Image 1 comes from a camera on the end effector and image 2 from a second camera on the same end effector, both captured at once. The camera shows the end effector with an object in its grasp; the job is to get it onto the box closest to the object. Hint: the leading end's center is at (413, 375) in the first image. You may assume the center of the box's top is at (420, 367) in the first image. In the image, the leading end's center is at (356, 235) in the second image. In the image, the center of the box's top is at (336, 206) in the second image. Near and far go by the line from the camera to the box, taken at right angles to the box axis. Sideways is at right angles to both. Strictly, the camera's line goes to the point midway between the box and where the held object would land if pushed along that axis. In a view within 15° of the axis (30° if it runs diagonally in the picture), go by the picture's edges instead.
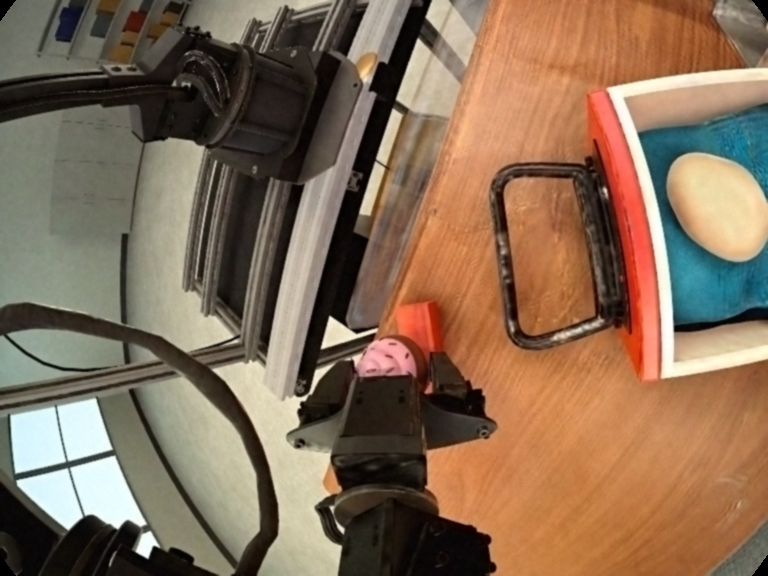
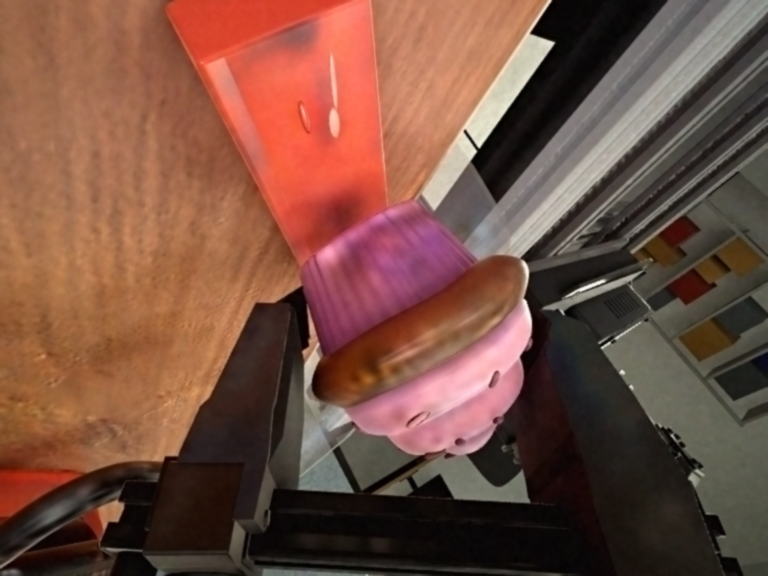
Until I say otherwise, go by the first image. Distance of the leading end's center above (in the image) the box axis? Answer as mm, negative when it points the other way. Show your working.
Leading end at (413, 375), box at (420, 367)
Gap along the axis ≈ 10.7 mm
Pushed straight on, it lands at (421, 370)
Its miss has a component of 3.1 px toward the bottom of the picture
Scale that way ≈ 1.37 px/mm
Offset = 3.1 / 1.37 = 2.3 mm
Final answer: -2.3
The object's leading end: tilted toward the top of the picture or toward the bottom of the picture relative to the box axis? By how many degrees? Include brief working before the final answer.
Leading end at (413, 375)
50 mm back along its center line: (365, 369)
If it were straight, that would be at (370, 400)
The difference has a component of 29.9 px toward the top of the picture
At about 1.72 px/mm, that's 29.9 / 1.72 = 17.4 mm
Its back end leans asin(17.4 / 50) = 20° that way, so its leading end points toward the bottom of the picture
Final answer: Down, 20°
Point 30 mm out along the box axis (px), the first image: (398, 380)
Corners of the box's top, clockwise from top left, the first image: (393, 307), (427, 302), (446, 425), (413, 423)
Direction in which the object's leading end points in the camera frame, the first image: [0.63, 0.28, 0.73]
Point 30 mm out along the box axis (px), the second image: (401, 308)
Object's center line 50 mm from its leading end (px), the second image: (473, 426)
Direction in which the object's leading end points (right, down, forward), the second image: [-0.52, -0.85, 0.00]
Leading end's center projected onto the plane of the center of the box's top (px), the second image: (334, 200)
